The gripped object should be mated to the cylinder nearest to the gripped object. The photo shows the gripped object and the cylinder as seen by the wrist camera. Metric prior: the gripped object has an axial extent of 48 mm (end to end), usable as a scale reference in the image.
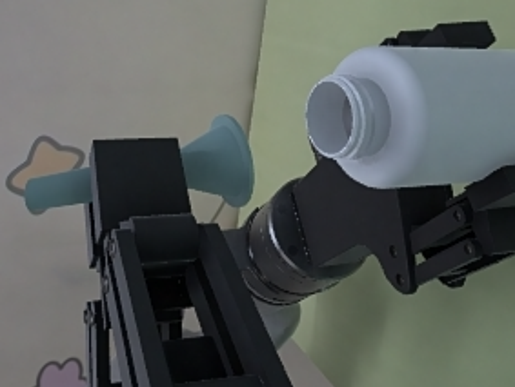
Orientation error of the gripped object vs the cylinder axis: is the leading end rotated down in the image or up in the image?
Up
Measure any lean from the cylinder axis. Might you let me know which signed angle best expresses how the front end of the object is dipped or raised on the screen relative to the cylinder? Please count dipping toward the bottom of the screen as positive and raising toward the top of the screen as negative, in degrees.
-7°
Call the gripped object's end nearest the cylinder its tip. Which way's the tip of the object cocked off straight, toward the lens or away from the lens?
Toward
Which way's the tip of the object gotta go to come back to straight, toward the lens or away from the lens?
Away
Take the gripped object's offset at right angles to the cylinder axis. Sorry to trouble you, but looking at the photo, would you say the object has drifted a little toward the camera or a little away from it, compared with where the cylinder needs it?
toward
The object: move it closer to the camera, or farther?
Farther
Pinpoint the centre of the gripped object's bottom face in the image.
[231, 160]
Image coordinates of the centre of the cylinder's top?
[327, 117]
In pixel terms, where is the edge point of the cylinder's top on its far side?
[303, 118]
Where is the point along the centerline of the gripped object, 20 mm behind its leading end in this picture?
[150, 174]
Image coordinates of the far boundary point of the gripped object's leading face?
[212, 158]
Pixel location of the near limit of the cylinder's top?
[355, 115]
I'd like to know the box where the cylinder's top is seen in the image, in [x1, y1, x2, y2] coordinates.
[303, 76, 355, 158]
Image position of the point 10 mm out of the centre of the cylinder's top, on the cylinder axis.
[298, 117]
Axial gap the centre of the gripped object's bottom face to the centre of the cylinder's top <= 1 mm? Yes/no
No
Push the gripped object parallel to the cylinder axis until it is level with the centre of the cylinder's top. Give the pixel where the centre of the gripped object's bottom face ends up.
[375, 155]
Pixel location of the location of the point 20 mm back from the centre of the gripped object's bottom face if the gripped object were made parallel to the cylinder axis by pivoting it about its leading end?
[151, 162]
